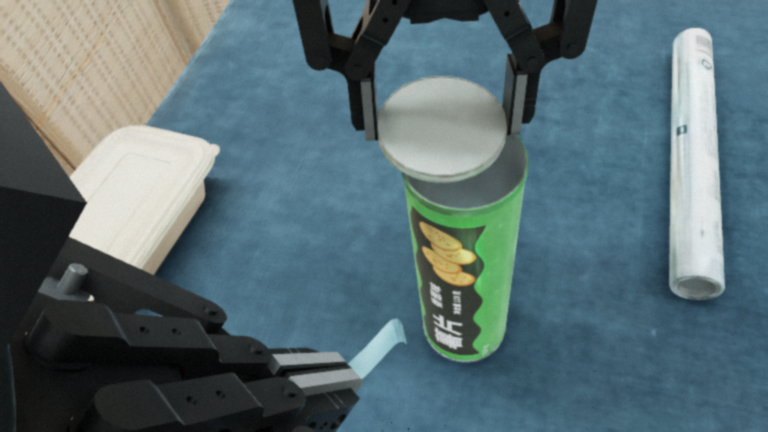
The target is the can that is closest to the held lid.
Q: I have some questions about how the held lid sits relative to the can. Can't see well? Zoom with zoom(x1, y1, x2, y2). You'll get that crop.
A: zoom(300, 0, 620, 320)
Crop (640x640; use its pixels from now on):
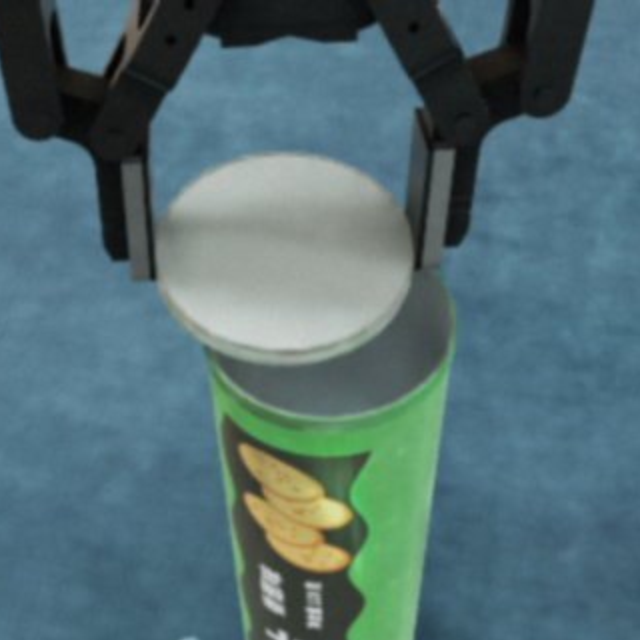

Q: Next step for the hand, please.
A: Swing the held lid's top 4° to the left and 5° further from the camera, pivoting on its lower end. Shift the held lid 12 mm to the right and 16 mm nearer to the camera. Then guide it straight on.

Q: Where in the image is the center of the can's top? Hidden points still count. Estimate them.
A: (327,319)

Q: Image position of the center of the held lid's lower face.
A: (282,261)

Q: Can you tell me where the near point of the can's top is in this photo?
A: (331,421)

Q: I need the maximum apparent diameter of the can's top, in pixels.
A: 256

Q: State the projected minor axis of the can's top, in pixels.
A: 190

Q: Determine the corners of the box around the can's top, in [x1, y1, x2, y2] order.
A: [201, 230, 457, 420]

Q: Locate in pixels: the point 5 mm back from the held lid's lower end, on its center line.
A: (282,249)

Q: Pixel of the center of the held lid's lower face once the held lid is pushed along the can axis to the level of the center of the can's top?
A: (283,276)
